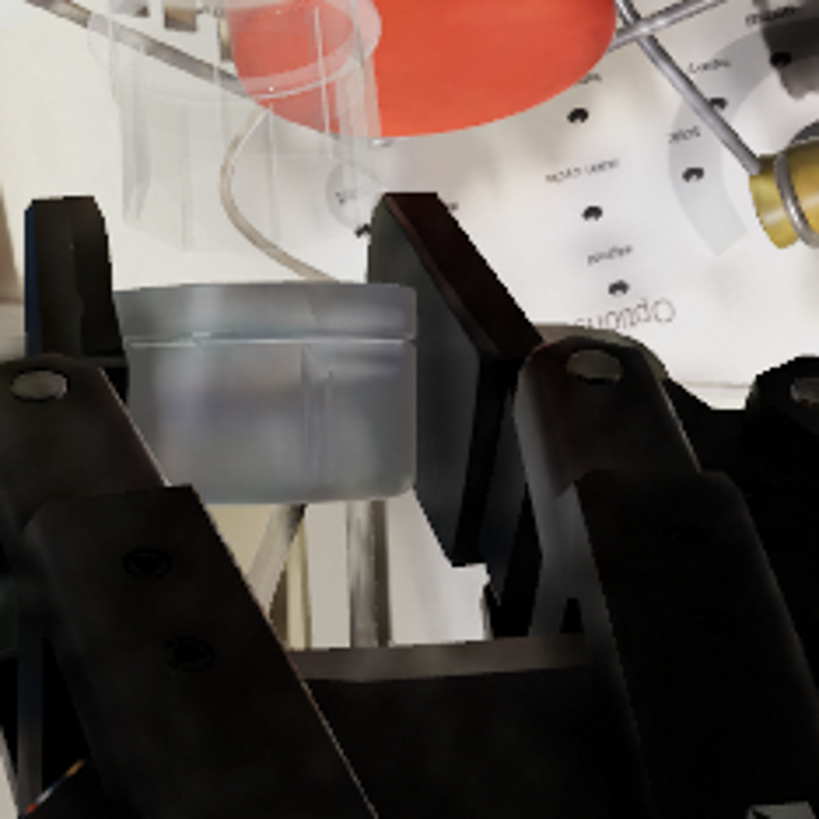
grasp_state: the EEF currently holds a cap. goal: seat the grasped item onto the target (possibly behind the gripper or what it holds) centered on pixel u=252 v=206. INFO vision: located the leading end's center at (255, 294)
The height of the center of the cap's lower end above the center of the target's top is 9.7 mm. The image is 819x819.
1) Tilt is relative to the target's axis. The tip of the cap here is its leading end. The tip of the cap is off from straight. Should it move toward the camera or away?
away

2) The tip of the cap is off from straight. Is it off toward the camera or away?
toward
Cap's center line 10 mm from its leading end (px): (257, 398)

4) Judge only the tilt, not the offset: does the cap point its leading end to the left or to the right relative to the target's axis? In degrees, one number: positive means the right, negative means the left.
2
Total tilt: 16 degrees
